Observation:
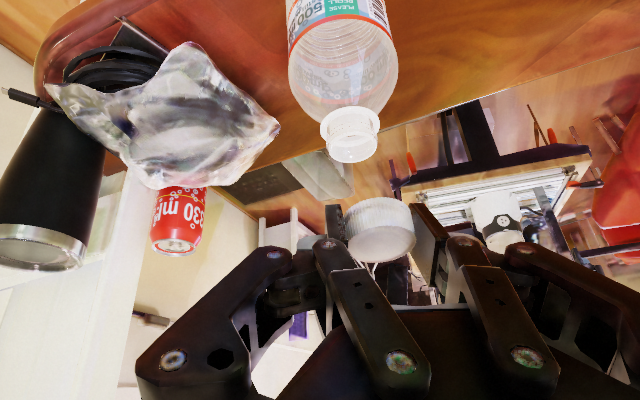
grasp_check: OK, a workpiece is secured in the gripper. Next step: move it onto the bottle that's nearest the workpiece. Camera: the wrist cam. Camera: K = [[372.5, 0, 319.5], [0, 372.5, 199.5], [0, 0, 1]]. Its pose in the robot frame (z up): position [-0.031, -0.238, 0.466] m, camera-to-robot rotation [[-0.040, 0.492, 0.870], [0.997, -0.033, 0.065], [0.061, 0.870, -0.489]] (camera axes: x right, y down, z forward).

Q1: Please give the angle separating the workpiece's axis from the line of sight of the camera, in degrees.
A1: 54 degrees

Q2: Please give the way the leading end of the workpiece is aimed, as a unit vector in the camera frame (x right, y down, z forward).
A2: [-0.05, -0.77, 0.64]

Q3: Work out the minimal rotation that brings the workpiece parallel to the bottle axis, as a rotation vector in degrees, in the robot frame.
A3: [-1, 10, 0]

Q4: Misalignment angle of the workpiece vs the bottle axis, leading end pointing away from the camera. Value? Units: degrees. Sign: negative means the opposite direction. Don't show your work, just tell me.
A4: 10

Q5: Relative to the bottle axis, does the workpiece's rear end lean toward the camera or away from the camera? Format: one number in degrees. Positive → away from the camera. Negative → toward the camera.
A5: -10

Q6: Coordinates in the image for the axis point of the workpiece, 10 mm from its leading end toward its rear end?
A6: (379, 236)

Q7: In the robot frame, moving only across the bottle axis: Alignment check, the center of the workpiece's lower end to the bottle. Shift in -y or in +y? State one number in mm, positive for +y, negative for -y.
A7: -5

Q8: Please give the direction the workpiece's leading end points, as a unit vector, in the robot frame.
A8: [0.18, 0.01, -0.98]

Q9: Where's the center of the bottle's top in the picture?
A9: (352, 149)

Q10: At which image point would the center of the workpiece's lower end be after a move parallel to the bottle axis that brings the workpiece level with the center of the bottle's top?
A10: (364, 141)

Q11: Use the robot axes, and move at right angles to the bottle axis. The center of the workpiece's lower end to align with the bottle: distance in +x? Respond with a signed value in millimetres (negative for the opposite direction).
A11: 7

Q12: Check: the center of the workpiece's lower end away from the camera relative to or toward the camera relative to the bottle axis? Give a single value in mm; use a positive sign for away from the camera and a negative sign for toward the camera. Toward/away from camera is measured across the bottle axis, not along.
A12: -5

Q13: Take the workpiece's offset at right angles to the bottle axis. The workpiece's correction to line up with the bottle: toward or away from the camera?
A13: Away

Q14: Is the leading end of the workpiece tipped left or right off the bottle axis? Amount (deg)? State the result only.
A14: left, 1 degree

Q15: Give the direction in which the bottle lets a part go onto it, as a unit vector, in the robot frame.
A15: [0.00, 0.00, -1.00]

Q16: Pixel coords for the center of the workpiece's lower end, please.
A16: (376, 218)
